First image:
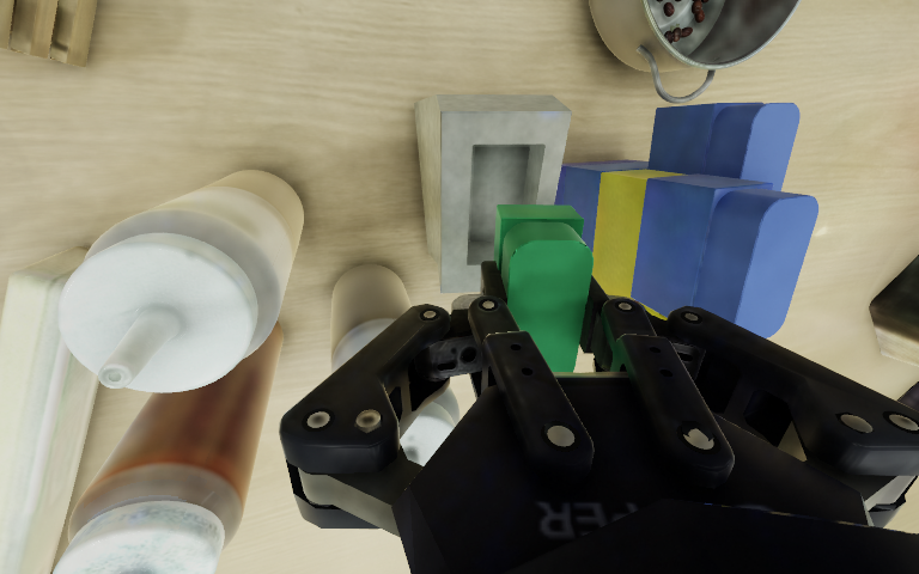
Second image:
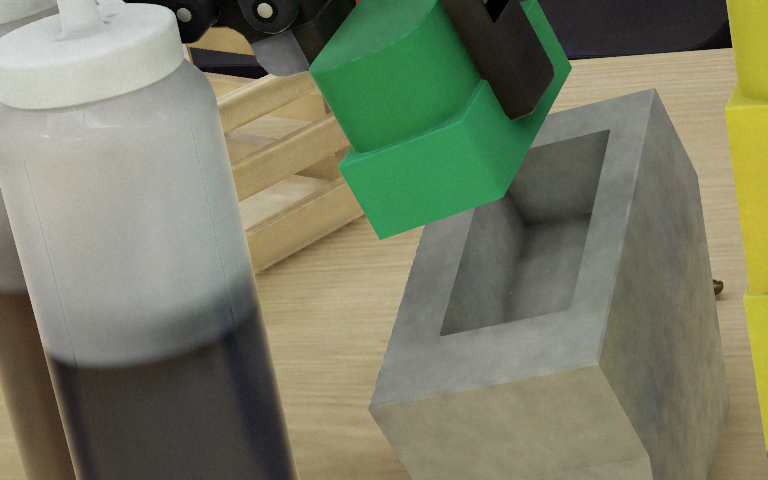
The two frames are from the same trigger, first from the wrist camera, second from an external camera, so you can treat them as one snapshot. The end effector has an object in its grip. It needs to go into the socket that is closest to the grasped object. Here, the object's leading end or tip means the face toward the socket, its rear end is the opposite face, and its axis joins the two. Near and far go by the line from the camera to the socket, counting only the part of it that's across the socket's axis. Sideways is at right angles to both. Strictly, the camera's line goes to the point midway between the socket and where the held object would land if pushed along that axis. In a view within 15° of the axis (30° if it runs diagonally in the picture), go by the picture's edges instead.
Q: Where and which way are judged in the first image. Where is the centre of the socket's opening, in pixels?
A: [502, 210]
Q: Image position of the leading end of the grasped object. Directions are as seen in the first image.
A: [527, 274]
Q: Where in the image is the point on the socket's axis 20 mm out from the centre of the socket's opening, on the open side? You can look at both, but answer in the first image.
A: [510, 231]
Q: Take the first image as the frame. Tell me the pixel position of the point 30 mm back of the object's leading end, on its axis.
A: [540, 307]
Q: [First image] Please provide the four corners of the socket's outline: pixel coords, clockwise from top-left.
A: [472, 144], [545, 143], [526, 263], [466, 265]
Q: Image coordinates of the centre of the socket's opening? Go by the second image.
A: [527, 229]
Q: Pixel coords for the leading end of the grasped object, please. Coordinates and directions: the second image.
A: [479, 150]
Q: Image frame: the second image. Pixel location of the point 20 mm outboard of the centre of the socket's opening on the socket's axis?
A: [492, 166]
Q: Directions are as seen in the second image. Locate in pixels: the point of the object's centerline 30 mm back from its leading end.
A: [415, 35]
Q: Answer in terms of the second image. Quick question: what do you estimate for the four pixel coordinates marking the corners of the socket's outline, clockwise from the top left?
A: [489, 158], [610, 128], [570, 309], [438, 336]
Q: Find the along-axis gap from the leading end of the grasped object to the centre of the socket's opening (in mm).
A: 34.5 mm
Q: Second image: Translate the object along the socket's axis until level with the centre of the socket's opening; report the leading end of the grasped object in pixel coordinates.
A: [541, 263]
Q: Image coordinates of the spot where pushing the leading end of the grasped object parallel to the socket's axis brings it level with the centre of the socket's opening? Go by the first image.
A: [511, 234]
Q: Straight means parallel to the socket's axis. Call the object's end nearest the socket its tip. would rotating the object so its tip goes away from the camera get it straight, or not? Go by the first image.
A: no
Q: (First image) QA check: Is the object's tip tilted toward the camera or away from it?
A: The tip is tilted 13° away from the camera.
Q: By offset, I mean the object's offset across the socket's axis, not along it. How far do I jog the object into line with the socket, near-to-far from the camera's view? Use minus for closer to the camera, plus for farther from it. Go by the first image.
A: -15.0 mm
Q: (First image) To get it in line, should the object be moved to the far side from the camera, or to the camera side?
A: To the camera side, 15.0 mm.
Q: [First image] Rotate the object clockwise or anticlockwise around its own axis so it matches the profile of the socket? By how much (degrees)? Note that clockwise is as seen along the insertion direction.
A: 0 degrees
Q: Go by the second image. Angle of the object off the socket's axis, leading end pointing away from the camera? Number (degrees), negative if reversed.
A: -13
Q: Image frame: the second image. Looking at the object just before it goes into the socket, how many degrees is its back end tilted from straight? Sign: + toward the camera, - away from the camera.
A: -13°
